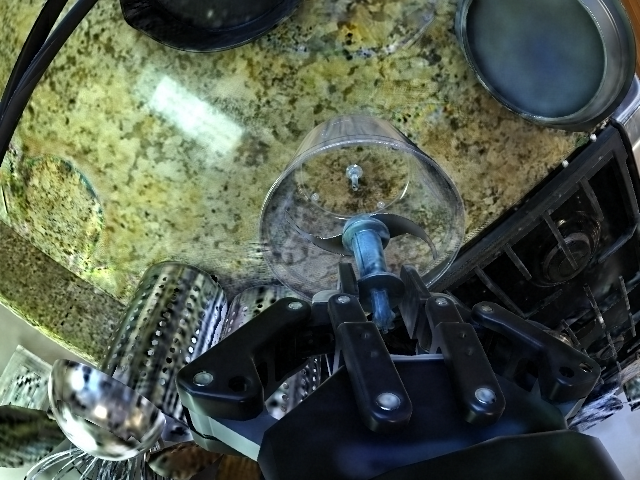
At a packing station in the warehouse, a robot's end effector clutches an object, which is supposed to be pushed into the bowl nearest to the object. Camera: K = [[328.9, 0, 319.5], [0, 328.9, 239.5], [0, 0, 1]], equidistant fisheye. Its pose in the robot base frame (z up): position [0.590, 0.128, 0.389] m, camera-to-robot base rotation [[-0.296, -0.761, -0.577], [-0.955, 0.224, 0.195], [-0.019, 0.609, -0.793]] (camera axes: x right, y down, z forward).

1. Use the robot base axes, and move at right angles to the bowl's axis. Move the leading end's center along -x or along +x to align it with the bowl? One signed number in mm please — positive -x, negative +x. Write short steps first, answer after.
Move right ≈ -1.5 mm, along [-0.10, -0.99, 0.00]
Move farther from the camera ≈ 9.5 mm, along [-0.99, 0.10, 0.00]
x: -1.5 × -0.1 + 9.5 × -0.99 = -9.3 mm
So: +9.3

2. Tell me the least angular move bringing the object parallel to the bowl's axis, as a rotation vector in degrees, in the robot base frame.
[-1, 0, 0]

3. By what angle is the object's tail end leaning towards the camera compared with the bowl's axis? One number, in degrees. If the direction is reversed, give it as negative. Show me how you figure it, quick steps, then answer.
If it were straight, the object would be seen about 36° from end-on
It's seen about 36° from end-on
Its tail end leans 36 - 36 = 0°
So: 0

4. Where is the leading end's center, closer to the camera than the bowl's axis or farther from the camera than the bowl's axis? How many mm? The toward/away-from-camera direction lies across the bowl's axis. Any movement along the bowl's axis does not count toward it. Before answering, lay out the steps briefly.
Leading end at (364,230), bowl at (363,240)
Gap along the axis ≈ 2.2 mm
Pushed straight in, it lands at (364,228)
Its miss has a component of 11.9 px closer to the camera
Scale that way ≈ 1.26 px/mm
Offset = 11.9 / 1.26 = 9.4 mm
So: Closer, 9.4 mm

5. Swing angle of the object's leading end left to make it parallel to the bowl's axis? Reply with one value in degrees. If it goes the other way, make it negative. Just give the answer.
-1

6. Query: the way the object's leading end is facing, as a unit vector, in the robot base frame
[-0.01, 0.01, -1.00]

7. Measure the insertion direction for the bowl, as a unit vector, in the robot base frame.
[0.00, 0.00, -1.00]
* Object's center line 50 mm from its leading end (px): (373,287)
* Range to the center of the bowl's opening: 21.3 cm
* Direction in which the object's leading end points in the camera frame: [0.01, -0.60, 0.80]
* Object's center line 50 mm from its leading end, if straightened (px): (372,288)
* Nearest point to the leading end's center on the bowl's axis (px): (363,242)
